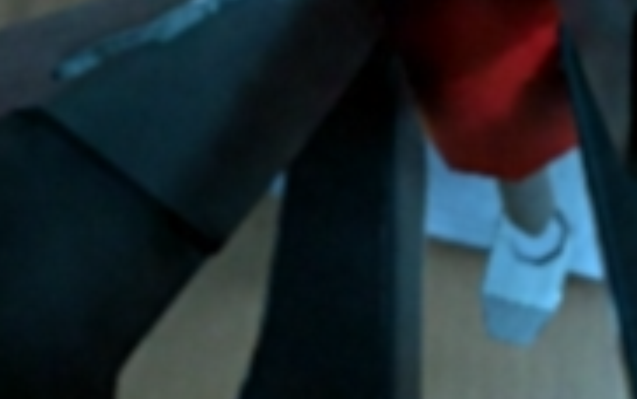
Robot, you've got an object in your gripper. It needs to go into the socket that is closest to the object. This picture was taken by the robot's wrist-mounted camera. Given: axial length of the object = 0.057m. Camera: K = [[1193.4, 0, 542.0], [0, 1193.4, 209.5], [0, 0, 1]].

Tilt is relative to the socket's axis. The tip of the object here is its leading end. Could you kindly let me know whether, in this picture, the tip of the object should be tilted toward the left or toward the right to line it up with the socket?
The tip should be tilted toward the left.
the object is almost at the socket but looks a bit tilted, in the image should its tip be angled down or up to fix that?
its tip should be angled up.
